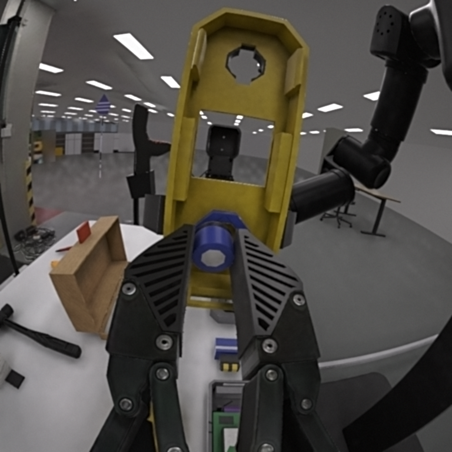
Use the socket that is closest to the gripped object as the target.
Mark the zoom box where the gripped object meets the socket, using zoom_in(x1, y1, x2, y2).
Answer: zoom_in(170, 170, 280, 280)
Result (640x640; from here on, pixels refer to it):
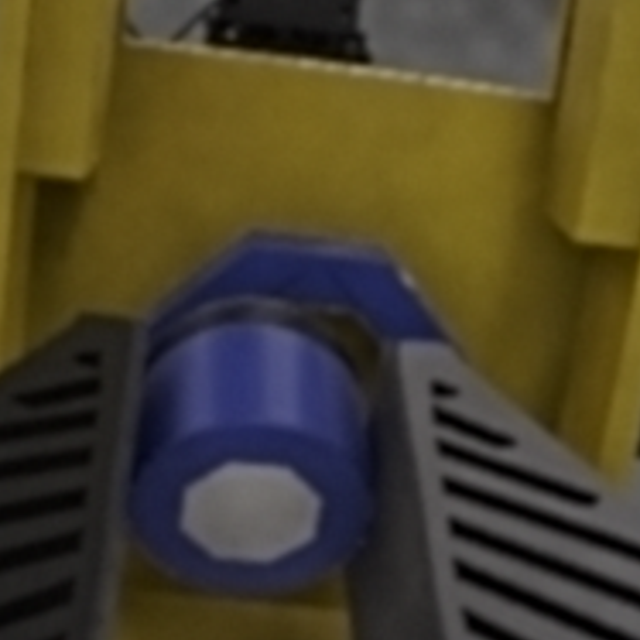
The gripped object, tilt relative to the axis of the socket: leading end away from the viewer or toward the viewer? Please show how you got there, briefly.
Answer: If it were straight, the gripped object would be seen about 19° from end-on
It's seen about 39° from end-on
Its rear end leans 39 - 19 = 20° away from the viewer, so its leading end points toward the viewer
Final answer: toward
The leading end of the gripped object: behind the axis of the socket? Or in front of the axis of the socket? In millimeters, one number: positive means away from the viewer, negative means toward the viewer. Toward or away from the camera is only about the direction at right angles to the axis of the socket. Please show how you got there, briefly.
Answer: Leading end at (248, 376), socket at (297, 411)
Gap along the axis ≈ 10.3 mm
Pushed straight in, it lands at (247, 345)
Its miss has a component of 70.7 px toward the viewer
Scale that way ≈ 8.67 px/mm
Offset = 70.7 / 8.67 = 8.2 mm
Final answer: -8.2
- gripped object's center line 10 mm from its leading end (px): (249, 443)
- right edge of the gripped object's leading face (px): (352, 368)
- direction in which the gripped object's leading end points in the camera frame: [-0.05, -0.60, 0.80]
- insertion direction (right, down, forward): [-0.07, -0.29, 0.96]
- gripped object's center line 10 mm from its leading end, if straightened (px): (249, 410)
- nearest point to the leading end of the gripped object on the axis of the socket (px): (302, 446)
